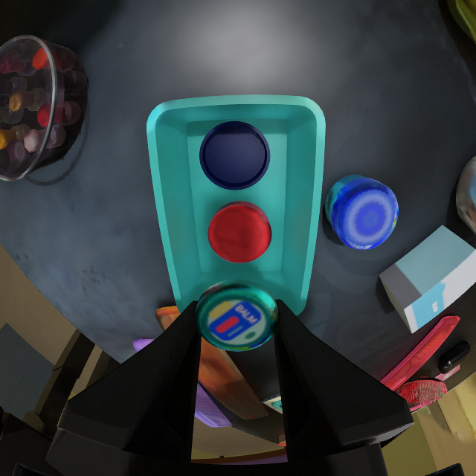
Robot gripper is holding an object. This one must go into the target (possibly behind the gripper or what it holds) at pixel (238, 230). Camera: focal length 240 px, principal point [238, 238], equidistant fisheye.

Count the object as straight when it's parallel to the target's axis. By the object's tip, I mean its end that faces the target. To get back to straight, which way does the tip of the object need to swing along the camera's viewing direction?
Toward the camera

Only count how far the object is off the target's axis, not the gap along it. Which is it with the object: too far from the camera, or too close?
Too far from the camera, 34.3 mm.

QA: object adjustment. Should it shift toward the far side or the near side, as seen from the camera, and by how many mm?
Near side, 34.3 mm

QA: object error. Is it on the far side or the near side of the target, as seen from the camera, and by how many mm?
Far side, 34.3 mm
